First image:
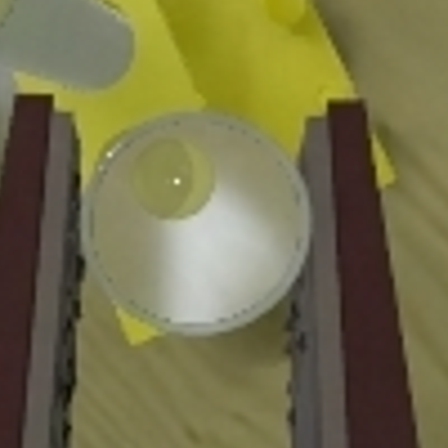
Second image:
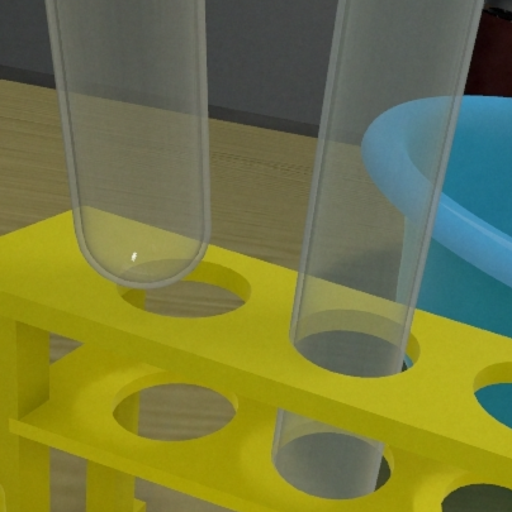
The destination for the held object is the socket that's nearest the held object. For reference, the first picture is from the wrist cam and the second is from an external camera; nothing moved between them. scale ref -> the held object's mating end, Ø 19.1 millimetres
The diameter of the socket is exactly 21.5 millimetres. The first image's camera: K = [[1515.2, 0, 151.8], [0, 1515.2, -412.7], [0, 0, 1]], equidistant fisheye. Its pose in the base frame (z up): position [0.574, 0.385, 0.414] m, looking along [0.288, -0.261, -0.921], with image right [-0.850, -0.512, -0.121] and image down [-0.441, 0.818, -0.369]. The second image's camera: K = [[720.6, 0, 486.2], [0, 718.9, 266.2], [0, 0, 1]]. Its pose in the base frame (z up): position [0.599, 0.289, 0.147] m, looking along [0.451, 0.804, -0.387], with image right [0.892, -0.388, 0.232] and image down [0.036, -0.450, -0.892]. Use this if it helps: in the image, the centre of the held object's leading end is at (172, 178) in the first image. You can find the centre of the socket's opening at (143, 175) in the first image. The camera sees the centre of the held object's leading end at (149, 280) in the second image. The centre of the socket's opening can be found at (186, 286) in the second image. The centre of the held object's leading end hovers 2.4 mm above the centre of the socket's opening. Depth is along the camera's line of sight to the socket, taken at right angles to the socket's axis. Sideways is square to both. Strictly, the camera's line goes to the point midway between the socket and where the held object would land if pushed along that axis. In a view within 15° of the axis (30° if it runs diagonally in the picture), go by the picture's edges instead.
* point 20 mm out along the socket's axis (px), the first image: (131, 175)
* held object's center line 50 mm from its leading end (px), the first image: (175, 183)
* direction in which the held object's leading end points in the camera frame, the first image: [0.00, 0.36, 0.93]
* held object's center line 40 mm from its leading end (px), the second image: (130, 34)
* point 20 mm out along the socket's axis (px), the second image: (194, 178)
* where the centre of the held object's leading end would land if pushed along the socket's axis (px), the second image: (148, 293)
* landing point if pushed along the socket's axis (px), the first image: (174, 177)
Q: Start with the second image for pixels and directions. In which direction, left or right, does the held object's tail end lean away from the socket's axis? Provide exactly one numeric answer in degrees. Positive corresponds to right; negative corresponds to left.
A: -6
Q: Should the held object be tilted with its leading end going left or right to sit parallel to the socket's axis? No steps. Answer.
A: left
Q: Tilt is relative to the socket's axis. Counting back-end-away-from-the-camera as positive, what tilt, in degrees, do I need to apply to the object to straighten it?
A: 3 degrees
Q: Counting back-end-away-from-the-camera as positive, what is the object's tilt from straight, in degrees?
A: -3 degrees
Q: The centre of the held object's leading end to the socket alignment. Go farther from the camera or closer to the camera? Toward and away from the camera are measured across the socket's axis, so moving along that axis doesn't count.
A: farther
